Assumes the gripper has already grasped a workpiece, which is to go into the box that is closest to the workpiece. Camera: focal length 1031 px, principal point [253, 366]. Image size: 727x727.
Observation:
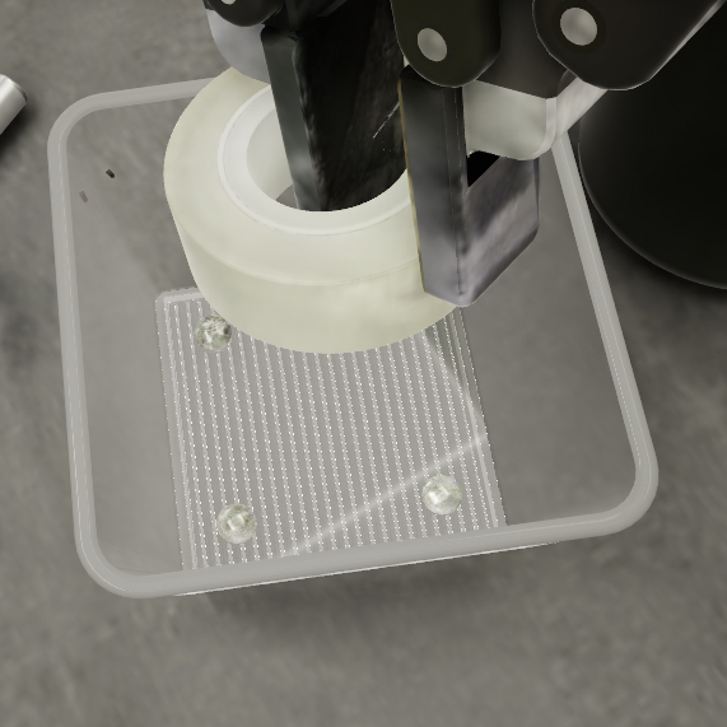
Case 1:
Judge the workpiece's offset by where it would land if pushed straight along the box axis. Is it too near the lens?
No

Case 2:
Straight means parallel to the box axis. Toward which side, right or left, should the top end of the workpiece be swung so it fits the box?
right

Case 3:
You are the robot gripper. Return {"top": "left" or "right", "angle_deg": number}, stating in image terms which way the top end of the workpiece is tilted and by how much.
{"top": "left", "angle_deg": 8}

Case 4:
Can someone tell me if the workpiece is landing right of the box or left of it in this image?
It's landing right of it.

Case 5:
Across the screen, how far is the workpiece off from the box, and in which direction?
2 mm to the right

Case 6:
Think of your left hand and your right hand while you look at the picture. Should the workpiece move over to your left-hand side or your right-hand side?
It should move over to the left-hand side.

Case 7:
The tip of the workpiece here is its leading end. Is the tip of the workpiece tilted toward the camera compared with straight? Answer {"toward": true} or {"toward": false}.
{"toward": true}

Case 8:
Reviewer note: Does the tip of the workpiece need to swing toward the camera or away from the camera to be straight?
The tip needs to swing 12° away from the camera.
